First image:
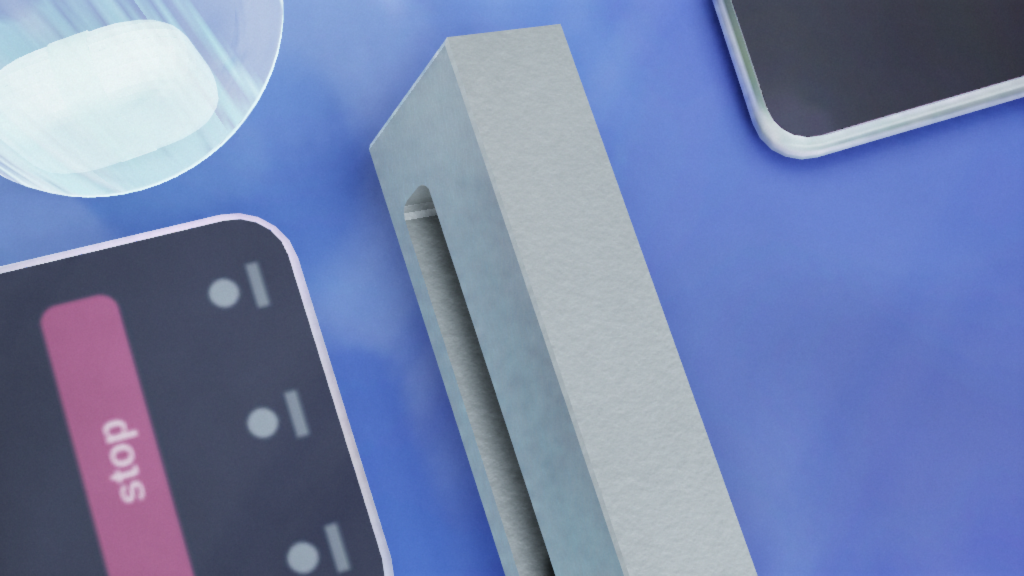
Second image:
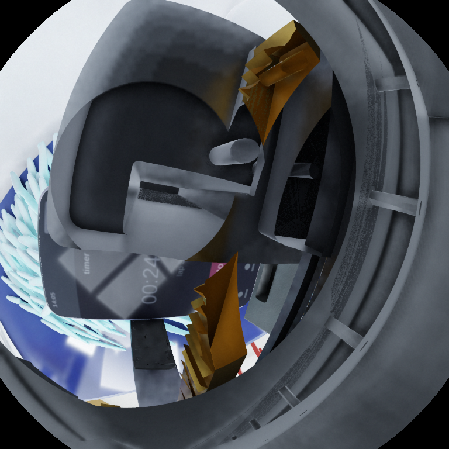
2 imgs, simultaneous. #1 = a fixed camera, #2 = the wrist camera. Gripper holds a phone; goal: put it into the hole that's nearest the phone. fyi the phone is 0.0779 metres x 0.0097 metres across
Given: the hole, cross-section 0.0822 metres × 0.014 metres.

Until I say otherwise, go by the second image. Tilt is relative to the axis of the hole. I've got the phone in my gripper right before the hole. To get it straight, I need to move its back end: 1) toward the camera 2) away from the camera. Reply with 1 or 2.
1
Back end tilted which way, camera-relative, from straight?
Away from the camera.
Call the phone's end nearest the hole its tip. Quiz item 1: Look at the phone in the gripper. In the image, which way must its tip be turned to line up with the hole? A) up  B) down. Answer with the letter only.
A
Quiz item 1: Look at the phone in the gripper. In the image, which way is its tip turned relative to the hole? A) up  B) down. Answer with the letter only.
B
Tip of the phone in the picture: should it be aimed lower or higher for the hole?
higher
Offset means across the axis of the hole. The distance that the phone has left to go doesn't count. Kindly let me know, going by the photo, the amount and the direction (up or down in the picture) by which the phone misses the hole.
Up, 1.4 mm
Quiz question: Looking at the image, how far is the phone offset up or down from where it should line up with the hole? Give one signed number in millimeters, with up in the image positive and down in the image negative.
+1.4 mm
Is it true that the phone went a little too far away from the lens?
No
